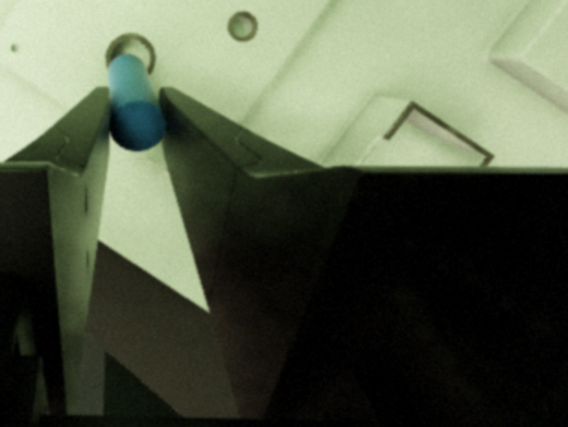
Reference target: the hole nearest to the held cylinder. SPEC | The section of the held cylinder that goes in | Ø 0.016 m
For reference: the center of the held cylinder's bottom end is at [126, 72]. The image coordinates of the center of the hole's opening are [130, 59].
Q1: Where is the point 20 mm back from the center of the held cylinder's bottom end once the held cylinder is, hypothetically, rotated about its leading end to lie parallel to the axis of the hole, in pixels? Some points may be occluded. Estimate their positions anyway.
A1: [128, 76]
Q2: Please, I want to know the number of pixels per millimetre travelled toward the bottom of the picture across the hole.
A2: 2.3
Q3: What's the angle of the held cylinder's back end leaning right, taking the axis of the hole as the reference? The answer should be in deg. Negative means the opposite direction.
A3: +1.5
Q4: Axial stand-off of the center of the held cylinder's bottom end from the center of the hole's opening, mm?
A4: Can't tell exactly from nearly end-on: probably 0 to 11 mm. A side view would help.
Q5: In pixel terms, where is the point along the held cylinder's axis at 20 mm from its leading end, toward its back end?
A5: [130, 89]
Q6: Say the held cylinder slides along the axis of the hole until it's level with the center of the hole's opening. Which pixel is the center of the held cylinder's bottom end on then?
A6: [126, 71]
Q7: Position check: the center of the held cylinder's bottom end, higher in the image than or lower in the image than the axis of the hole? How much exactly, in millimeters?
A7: 5.2 mm lower
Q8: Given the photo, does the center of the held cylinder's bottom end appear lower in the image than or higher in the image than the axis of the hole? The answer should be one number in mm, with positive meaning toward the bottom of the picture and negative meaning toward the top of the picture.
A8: +5.2
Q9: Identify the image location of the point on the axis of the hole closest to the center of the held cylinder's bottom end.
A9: [131, 59]
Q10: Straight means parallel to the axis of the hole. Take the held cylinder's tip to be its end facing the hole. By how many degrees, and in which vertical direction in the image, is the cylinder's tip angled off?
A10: 13.6° up
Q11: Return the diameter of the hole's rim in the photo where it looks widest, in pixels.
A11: 40
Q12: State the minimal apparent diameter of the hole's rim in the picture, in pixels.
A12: 39
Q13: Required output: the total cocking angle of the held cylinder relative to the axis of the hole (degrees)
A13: 13.7
